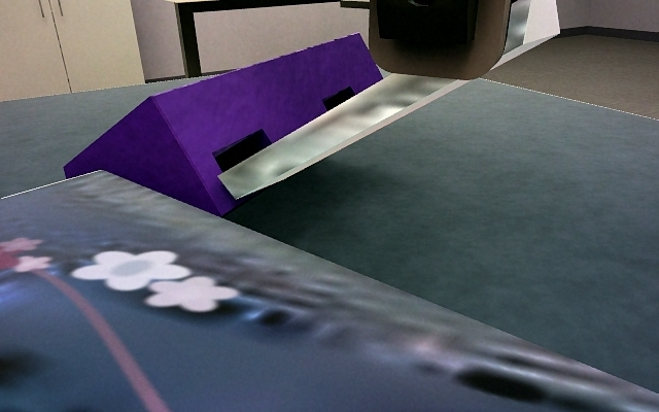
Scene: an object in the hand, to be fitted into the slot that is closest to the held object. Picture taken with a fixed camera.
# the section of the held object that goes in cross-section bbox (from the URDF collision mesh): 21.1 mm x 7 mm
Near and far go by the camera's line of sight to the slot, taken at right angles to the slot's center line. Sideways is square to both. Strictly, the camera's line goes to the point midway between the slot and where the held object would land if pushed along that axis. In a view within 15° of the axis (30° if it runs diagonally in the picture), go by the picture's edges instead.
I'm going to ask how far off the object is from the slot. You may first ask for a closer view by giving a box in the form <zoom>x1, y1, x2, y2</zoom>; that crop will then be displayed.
<zoom>120, 0, 510, 390</zoom>
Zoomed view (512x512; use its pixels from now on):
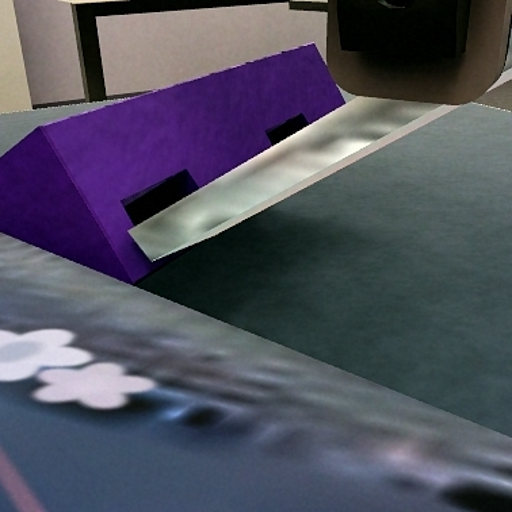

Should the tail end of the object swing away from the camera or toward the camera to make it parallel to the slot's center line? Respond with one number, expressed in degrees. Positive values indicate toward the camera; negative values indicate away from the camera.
1

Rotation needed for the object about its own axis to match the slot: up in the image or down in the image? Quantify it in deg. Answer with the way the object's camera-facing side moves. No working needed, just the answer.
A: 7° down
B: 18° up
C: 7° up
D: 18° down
A

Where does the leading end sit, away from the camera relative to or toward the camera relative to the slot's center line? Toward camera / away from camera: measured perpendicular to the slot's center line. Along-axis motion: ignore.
Toward

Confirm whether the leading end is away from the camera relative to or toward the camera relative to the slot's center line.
Toward

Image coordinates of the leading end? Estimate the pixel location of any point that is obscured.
[168, 236]

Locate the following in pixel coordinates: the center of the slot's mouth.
[167, 203]

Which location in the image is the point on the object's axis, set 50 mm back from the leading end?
[377, 119]

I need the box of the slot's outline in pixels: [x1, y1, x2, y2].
[120, 170, 210, 240]

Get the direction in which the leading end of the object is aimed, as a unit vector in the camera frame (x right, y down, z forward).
[-0.74, 0.34, 0.58]

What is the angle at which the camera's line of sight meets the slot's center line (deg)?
49°

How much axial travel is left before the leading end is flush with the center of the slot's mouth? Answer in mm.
1.7 mm

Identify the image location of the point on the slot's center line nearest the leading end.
[173, 200]

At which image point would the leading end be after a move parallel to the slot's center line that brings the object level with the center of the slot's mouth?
[162, 239]
